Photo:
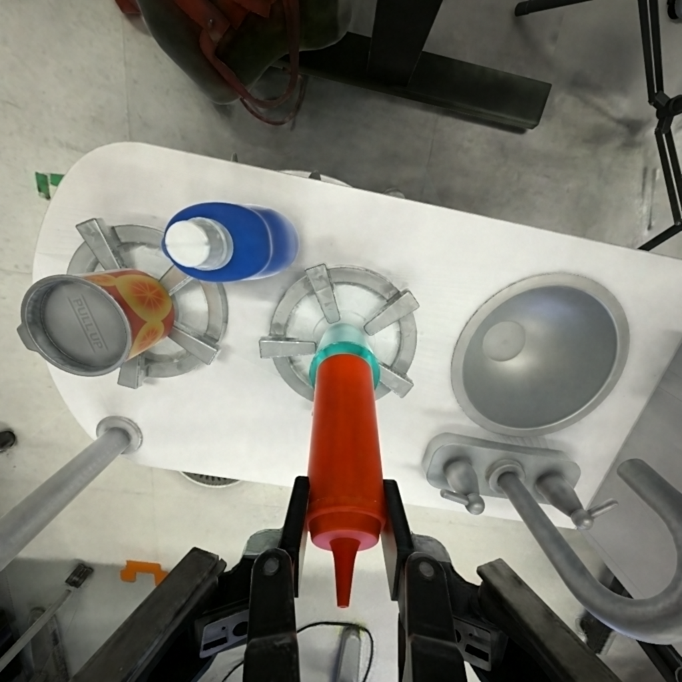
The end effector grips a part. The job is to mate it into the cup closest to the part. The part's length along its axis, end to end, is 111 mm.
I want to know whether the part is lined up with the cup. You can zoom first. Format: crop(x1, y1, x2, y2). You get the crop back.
crop(230, 280, 580, 630)
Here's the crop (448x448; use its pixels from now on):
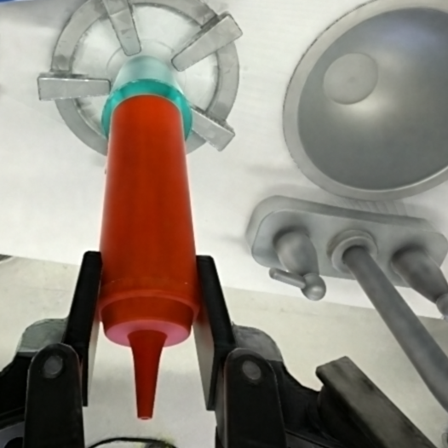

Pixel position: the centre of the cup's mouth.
x=146, y=121

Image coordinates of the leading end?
x=146, y=120

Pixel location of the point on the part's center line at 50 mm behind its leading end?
x=147, y=213

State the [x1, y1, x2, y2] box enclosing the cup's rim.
[103, 80, 190, 160]

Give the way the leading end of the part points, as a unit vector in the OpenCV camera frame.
[0.00, -0.64, 0.76]

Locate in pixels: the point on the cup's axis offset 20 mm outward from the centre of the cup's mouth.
x=147, y=139

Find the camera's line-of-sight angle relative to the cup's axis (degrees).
24°

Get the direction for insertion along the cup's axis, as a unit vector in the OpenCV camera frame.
[-0.01, -0.31, 0.95]

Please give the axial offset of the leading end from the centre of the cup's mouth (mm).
12.5 mm

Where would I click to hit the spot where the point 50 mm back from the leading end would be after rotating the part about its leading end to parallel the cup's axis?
x=149, y=176

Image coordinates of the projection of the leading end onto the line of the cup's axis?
x=147, y=132

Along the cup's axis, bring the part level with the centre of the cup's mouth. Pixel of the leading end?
x=146, y=110

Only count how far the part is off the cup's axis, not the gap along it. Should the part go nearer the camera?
No

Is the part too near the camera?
Yes

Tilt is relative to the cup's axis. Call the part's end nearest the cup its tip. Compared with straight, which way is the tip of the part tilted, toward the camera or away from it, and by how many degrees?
Toward the camera, 22°

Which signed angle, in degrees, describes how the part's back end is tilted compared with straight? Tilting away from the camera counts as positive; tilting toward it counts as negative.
+22°
